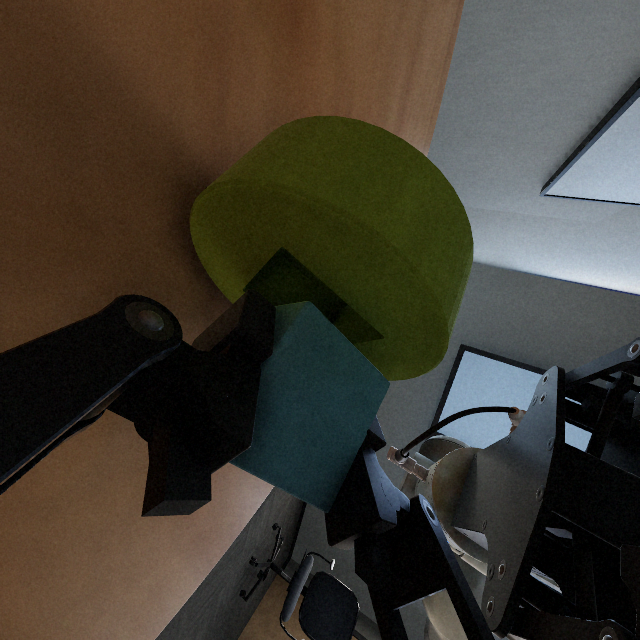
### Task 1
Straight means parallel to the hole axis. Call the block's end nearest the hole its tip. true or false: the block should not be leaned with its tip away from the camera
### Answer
false
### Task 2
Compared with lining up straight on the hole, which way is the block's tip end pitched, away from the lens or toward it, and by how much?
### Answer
Toward the lens, 4°
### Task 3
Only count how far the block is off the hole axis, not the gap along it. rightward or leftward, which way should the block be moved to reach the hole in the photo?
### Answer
leftward
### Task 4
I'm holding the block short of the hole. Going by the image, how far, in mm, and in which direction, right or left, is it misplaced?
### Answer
6.8 mm, right
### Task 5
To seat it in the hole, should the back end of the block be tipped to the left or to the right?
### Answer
right
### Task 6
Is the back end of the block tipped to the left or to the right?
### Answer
left
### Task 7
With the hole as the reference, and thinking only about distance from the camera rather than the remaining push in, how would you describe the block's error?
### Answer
Further from the camera than the target
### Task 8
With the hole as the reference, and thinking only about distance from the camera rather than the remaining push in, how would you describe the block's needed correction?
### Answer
Closer to the camera
